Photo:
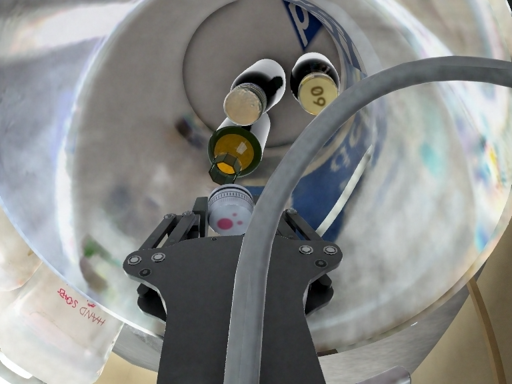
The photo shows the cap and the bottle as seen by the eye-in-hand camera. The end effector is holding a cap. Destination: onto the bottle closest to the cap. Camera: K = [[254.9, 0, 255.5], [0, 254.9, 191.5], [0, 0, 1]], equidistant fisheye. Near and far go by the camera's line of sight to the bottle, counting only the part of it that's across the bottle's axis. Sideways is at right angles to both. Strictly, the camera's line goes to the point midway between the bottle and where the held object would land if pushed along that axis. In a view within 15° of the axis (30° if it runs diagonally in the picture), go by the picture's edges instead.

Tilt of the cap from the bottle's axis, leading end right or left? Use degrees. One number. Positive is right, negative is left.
-14

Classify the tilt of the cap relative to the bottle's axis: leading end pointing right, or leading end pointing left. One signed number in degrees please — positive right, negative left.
-14

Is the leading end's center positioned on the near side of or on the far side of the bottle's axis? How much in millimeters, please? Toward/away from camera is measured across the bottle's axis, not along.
Near side, 7.4 mm

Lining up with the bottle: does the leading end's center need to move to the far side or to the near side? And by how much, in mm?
Far side, 7.4 mm
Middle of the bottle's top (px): (223, 174)
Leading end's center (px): (230, 202)
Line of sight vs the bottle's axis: 36°
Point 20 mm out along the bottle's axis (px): (215, 188)
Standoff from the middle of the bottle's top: 34.6 mm
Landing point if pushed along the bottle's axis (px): (241, 174)
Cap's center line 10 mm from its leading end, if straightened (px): (226, 211)
